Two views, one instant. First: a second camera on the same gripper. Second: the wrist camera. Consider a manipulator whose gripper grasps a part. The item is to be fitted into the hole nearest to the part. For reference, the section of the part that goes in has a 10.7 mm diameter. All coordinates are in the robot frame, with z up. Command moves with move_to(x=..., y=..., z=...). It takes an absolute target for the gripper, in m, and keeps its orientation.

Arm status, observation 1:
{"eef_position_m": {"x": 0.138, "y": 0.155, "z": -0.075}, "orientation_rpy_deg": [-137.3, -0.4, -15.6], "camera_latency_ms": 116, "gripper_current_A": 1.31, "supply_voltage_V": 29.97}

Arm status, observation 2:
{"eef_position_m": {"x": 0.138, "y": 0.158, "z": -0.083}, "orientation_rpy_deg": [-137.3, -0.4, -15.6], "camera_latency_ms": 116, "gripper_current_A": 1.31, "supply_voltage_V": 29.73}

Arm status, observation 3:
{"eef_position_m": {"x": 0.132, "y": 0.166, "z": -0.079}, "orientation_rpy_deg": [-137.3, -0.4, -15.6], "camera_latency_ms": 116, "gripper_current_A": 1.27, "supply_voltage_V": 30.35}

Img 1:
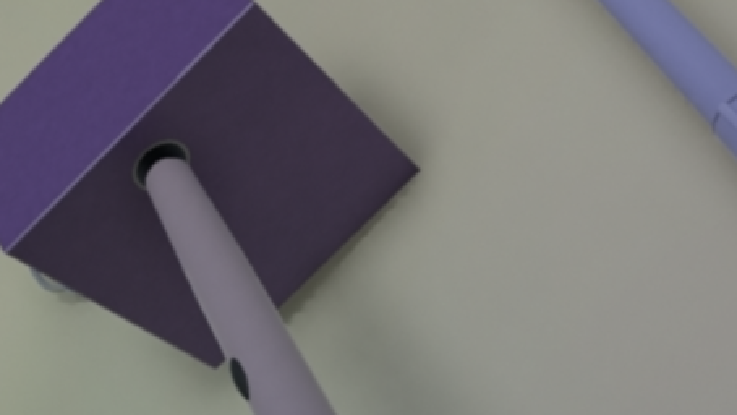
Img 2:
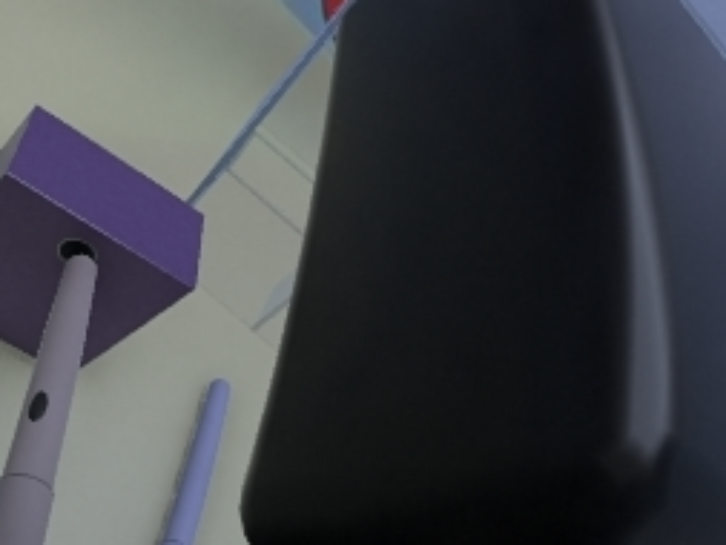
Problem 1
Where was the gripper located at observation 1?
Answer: {"x": 0.138, "y": 0.155, "z": -0.075}
